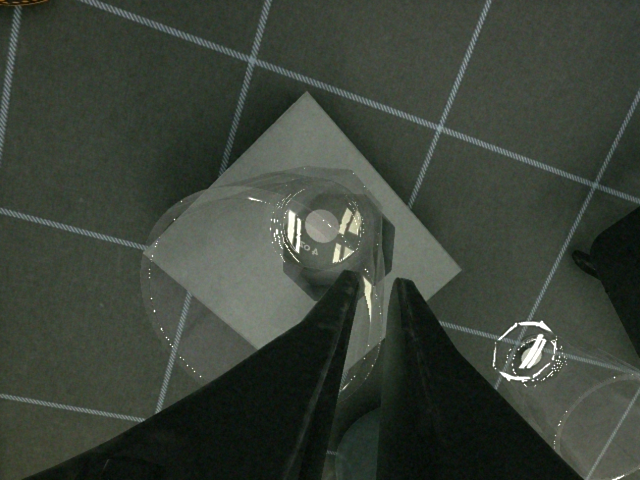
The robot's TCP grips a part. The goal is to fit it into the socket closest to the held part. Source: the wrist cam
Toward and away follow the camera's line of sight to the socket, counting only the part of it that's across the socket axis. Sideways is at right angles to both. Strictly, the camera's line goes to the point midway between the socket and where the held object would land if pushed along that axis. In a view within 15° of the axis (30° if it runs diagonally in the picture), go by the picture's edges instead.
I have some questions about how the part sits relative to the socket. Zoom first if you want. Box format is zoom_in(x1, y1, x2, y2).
zoom_in(140, 40, 480, 380)
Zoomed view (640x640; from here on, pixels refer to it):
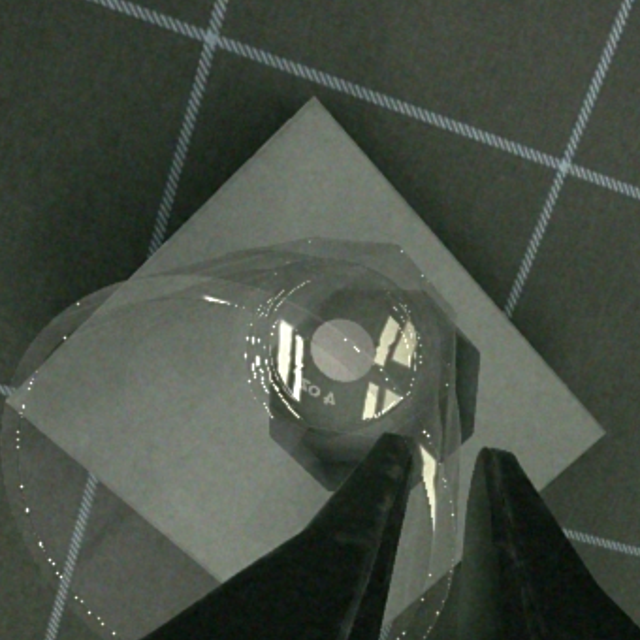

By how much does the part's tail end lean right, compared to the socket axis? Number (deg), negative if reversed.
-22.5

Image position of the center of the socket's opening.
[375, 394]

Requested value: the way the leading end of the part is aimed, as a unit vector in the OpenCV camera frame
[0.27, -0.36, 0.89]

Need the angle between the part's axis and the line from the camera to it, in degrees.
23.9°

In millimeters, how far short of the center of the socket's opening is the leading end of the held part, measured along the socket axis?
16 mm

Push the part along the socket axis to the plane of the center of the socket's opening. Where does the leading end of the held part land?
[341, 325]

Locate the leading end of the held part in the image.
[350, 341]

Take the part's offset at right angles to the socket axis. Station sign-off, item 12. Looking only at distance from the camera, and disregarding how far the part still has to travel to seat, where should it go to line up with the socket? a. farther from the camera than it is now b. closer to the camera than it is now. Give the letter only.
a

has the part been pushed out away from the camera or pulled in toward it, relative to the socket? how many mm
pulled in toward the camera, 19 mm

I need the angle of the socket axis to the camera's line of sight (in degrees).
19.8°
